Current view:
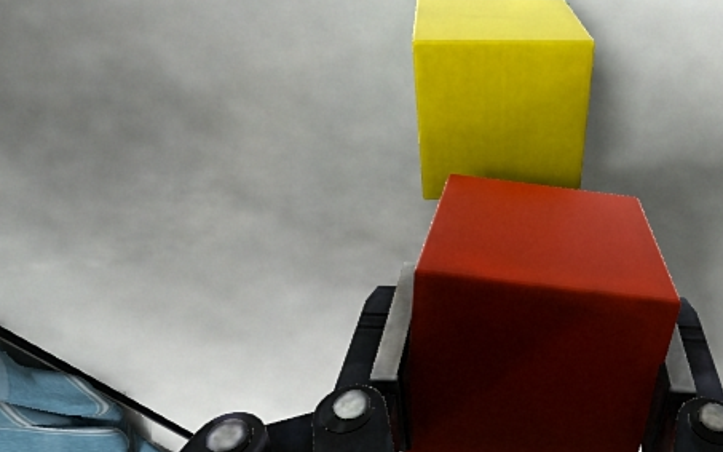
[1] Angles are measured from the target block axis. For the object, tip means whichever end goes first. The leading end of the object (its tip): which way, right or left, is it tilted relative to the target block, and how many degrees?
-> Right, 6.0°
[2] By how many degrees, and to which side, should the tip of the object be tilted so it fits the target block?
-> 6.0° to the left
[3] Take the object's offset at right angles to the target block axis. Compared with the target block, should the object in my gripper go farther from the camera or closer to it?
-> It should go closer to the camera.
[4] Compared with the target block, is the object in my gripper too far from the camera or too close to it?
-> It's too far from the camera.
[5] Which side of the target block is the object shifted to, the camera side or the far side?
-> The far side, 28.6 mm.
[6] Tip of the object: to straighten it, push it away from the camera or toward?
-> Toward
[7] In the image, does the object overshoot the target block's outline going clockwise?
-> Yes.
